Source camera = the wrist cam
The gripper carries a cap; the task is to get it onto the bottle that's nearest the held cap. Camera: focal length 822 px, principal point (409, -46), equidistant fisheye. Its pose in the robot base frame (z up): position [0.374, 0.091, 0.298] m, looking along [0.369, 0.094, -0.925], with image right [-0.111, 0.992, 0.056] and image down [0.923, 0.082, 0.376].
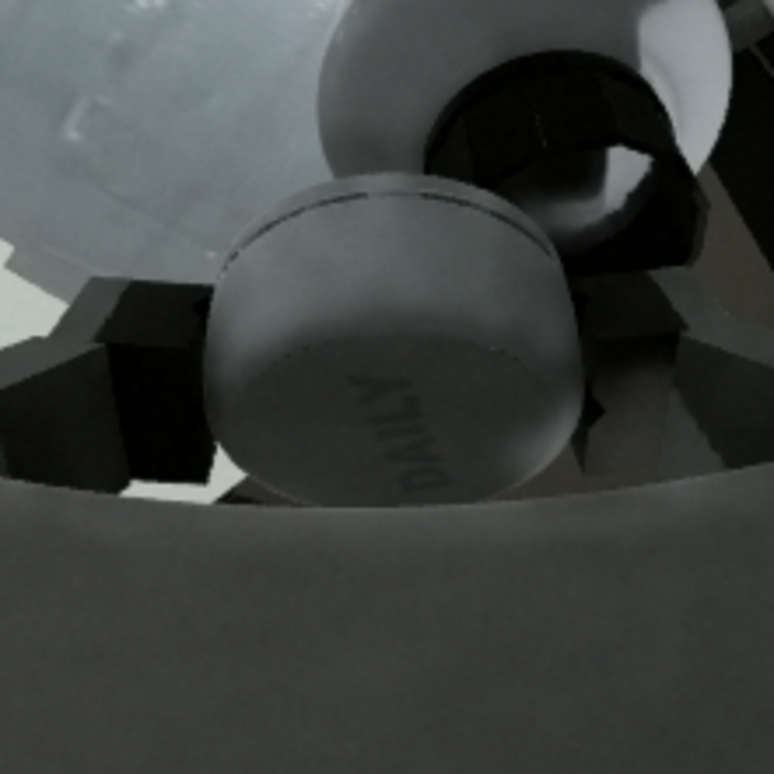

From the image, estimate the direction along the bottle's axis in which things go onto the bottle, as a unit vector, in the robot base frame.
[0.00, 0.00, -1.00]
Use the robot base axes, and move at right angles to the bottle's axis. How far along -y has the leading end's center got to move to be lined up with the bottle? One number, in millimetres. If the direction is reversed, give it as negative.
-22.7
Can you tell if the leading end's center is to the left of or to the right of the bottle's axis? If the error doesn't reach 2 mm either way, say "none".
left
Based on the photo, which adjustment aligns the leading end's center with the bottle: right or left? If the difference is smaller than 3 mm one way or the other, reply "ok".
right
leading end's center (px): (390, 306)
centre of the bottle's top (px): (577, 249)
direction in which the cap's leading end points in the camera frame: [-0.04, -0.37, 0.93]
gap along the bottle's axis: 5.9 mm
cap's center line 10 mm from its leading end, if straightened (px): (394, 372)
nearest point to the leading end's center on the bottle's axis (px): (588, 282)
